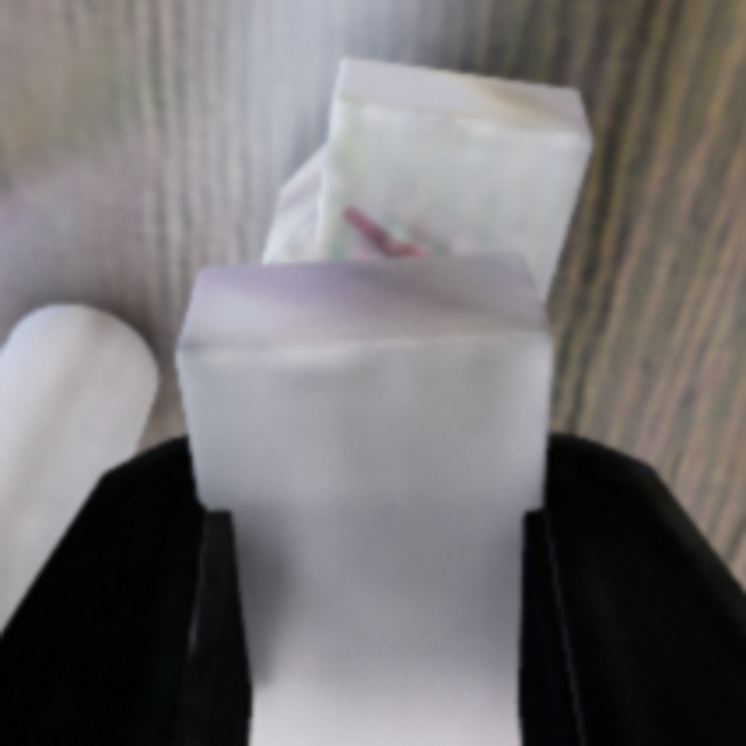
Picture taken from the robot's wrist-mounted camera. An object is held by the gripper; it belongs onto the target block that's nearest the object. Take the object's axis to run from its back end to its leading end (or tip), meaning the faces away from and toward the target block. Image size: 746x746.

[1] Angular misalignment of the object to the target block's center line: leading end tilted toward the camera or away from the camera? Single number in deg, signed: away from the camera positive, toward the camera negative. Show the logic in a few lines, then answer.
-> If it were straight, the object would be seen about 45° from end-on
It's seen about 40° from end-on
Its back end leans 45 - 40 = 5° toward the camera, so its leading end points away from the camera
Final answer: 5
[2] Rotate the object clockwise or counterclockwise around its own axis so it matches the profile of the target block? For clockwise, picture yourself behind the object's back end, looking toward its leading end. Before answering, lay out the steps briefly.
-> Across its leading end, its midline runs from [234, 517] to [513, 508]
Matched to the target block, that would run from [233, 496] to [509, 529]
So it's rolled about 11° counterclockwise
Final answer: Clockwise
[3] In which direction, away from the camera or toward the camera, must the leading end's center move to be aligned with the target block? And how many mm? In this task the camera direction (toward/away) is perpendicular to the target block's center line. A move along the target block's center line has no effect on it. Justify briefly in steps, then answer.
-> Leading end at [372, 513], target block at [418, 340]
Gap along the axis ≈ 29.0 mm
Pushed straight on, it lands at [383, 350]
Its miss has a component of 11.4 px away from the camera
Scale that way ≈ 6.46 px/mm
Offset = 11.4 / 6.46 = 1.8 mm
Final answer: 1.8 mm toward
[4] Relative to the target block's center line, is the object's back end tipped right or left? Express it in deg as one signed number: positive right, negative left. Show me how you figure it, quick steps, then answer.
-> Leading end at [372, 513]
10 mm back along its center line: [374, 581]
If it were straight, that would be at [367, 587]
The difference has a component of 7.2 px right
At about 10.5 px/mm, that's 7.2 / 10.5 = 0.7 mm
Its back end leans asin(0.7 / 10) = 4° that way, so its leading end points left
Final answer: 4
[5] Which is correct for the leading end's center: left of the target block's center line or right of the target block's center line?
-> Left
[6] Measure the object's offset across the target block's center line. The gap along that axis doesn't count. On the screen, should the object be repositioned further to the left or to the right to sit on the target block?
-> It should be repositioned further to the right.
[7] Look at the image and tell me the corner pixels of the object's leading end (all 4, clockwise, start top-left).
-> [198, 263], [525, 248], [503, 701], [260, 705]
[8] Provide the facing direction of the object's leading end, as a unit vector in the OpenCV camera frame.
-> [0.04, -0.52, 0.85]
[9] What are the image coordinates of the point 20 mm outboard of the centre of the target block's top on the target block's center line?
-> [416, 445]
